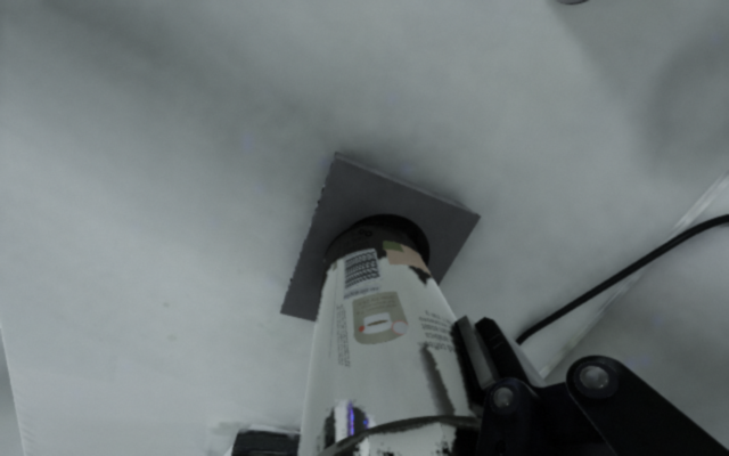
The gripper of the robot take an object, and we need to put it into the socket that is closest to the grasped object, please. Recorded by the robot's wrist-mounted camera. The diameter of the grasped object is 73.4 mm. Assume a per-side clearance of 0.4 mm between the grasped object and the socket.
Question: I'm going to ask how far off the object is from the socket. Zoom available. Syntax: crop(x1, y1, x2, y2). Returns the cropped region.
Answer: crop(160, 146, 470, 456)
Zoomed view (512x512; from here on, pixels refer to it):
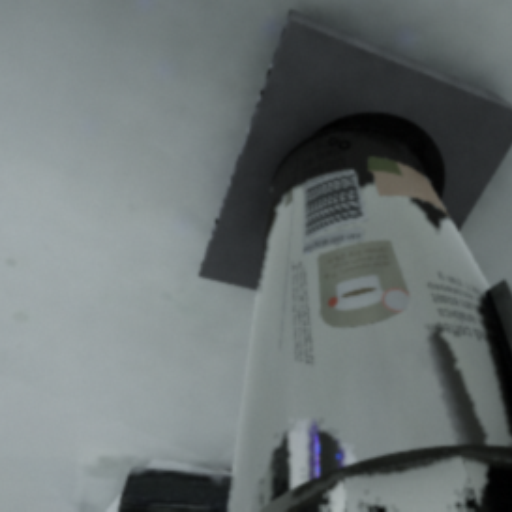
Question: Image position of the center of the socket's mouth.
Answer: (366, 187)
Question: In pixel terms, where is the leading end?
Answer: (349, 199)
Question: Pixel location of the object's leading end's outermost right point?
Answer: (426, 180)
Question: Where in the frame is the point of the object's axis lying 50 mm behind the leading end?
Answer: (364, 277)
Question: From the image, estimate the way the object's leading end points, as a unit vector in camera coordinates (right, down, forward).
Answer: [-0.08, -0.40, 0.91]
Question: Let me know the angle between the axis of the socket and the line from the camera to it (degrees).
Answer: 32°
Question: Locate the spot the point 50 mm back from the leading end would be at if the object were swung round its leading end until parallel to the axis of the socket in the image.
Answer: (365, 277)
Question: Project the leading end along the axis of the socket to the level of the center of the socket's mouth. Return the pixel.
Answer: (348, 197)
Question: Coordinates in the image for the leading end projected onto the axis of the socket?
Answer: (367, 189)
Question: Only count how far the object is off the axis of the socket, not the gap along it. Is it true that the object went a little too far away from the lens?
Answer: Yes
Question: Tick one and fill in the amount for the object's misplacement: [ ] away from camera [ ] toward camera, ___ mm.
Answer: Away from camera, 2.8 mm
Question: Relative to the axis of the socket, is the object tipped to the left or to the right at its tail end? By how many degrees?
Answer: Left, 1°
